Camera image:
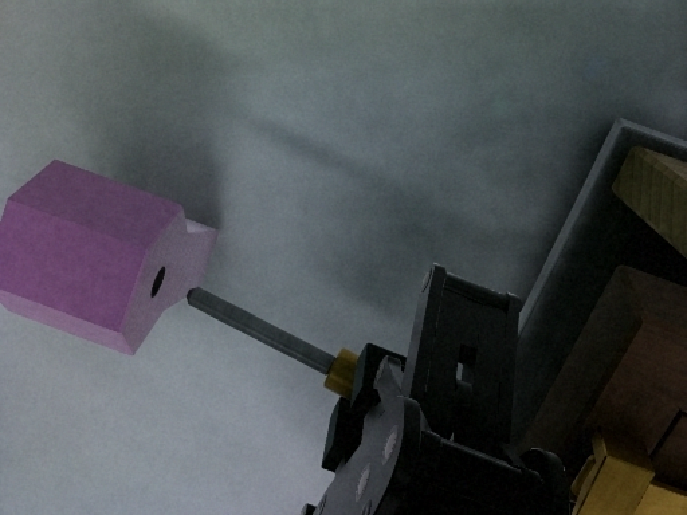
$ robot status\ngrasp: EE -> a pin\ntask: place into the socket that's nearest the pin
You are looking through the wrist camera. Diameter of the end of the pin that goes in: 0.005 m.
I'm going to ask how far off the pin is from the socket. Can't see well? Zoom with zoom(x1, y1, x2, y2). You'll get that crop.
zoom(110, 230, 310, 430)
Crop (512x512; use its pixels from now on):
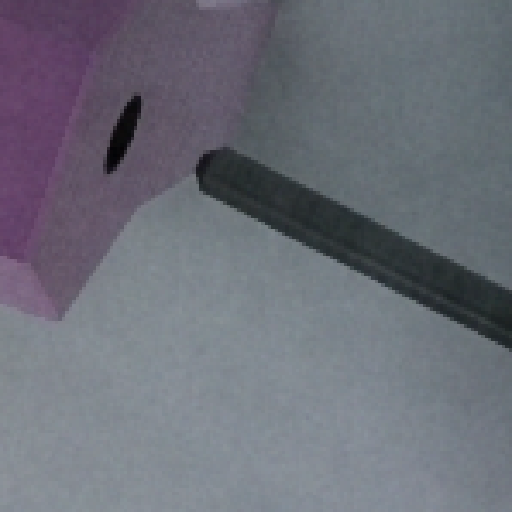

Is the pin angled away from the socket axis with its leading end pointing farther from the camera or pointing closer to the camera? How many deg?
farther, 2°

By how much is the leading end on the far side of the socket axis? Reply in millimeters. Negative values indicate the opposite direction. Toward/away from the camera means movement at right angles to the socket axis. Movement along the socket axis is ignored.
-1.8
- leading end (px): [200, 162]
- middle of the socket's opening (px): [123, 134]
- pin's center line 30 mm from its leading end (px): [482, 305]
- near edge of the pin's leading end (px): [195, 159]
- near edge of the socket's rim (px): [114, 131]
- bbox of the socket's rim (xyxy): [107, 99, 138, 168]
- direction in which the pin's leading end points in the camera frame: [-0.89, -0.45, 0.06]
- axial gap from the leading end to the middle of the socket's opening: 8.3 mm
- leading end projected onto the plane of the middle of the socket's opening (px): [119, 132]
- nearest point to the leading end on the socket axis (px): [204, 163]
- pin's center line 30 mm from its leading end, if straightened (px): [498, 270]
